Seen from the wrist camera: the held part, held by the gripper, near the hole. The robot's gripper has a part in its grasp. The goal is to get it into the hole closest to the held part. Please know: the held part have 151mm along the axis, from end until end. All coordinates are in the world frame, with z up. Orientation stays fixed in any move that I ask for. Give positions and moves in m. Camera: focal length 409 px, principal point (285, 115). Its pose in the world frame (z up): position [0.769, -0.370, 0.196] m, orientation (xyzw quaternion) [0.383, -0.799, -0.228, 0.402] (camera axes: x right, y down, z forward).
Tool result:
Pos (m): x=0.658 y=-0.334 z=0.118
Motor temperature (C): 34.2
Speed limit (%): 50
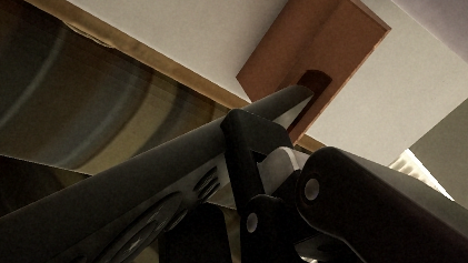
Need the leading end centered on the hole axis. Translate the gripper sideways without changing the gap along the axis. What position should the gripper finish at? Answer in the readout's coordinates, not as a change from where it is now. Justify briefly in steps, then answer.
Now at x=0.658 y=-0.334 z=0.118
Move by x=0.002 y=-0.006 z=0.000
x: 0.658 + 0.002 = 0.660
y: -0.334 - 0.006 = -0.340
z: 0.118 + 0.000 = 0.118
=> x=0.660 y=-0.340 z=0.118
